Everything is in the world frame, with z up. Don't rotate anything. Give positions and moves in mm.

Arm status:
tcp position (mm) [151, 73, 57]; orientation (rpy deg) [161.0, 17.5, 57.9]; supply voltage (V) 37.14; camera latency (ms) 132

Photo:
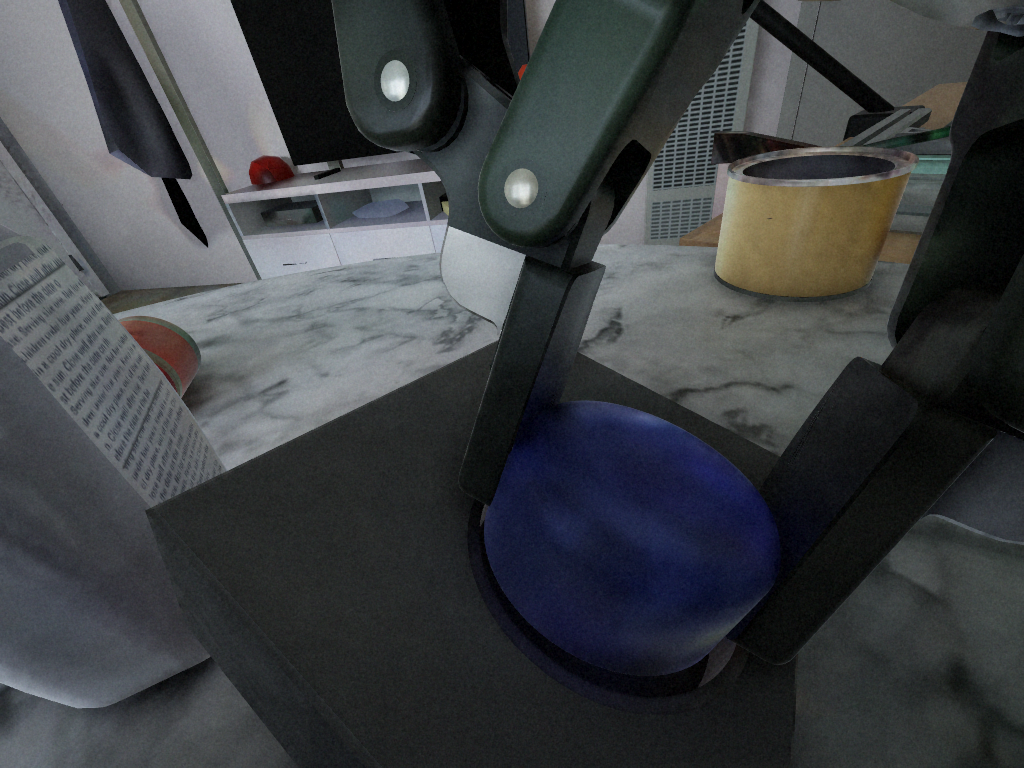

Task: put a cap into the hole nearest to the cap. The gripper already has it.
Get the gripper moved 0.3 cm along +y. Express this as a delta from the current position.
[0, 3, 0]
